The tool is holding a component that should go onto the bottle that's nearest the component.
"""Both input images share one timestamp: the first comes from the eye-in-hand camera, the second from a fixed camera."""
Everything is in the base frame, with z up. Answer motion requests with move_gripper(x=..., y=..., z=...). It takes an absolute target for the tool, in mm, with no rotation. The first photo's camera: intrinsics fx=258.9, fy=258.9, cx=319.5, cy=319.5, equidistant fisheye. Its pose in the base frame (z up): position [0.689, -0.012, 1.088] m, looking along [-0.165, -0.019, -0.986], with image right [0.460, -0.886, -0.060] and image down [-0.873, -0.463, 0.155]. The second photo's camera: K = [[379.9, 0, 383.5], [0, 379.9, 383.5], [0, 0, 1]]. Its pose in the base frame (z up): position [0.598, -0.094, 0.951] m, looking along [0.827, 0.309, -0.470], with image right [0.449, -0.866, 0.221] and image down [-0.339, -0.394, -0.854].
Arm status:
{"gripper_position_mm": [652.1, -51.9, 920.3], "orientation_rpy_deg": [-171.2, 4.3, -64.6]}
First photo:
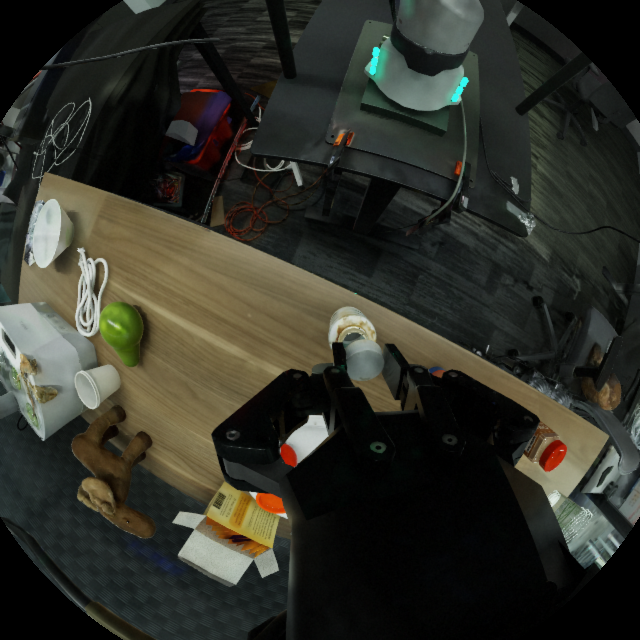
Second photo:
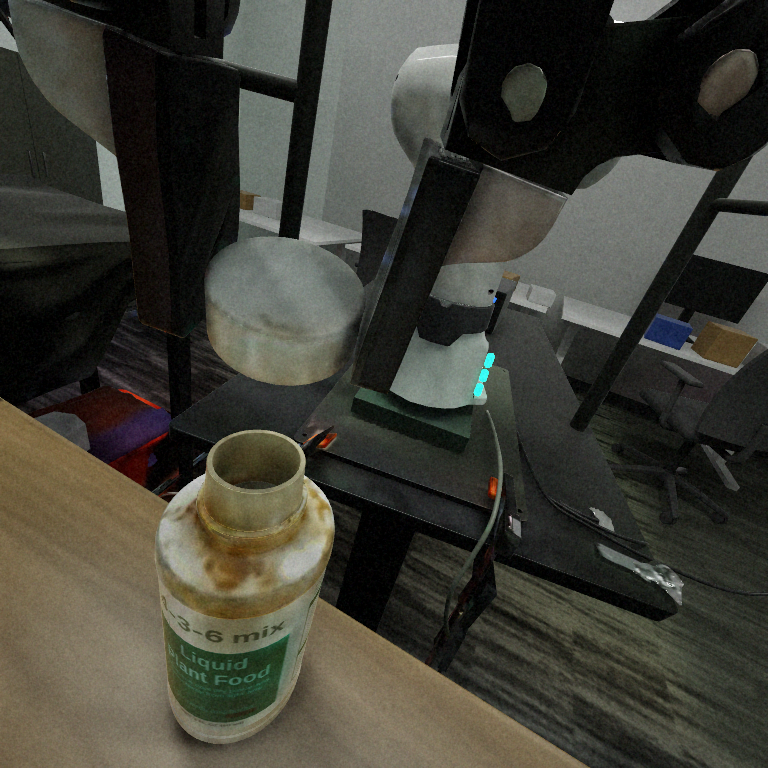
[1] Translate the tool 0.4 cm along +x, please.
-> move_gripper(x=656.1, y=-51.9, z=920.3)
